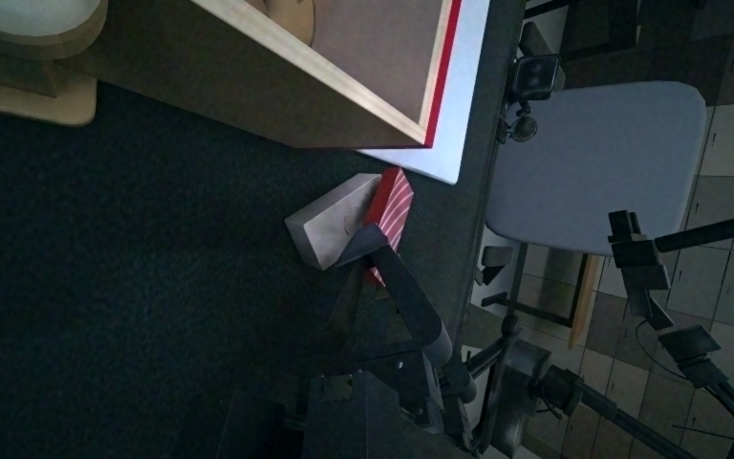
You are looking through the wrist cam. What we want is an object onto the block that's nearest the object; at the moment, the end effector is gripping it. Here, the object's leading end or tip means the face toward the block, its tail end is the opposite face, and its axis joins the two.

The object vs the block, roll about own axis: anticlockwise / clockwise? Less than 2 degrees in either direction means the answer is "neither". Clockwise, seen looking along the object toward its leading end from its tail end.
anticlockwise

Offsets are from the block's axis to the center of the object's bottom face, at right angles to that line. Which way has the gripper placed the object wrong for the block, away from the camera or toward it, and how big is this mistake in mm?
Away from the camera, 3.1 mm.

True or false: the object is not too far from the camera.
False

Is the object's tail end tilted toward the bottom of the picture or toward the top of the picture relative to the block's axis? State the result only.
up

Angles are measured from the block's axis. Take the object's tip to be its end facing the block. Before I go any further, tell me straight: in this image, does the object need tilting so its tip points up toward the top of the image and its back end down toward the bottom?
Yes

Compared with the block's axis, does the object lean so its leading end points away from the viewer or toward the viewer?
toward
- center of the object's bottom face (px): [377, 222]
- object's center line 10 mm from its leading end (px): [392, 221]
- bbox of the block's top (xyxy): [302, 173, 393, 274]
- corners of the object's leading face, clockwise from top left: [385, 167], [399, 193], [369, 285], [347, 261]
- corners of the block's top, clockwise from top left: [302, 222], [381, 173], [393, 219], [324, 274]
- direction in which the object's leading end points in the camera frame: [-0.84, 0.05, 0.54]
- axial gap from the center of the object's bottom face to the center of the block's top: 17.7 mm
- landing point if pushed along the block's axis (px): [358, 218]
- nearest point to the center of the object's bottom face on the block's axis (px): [374, 224]
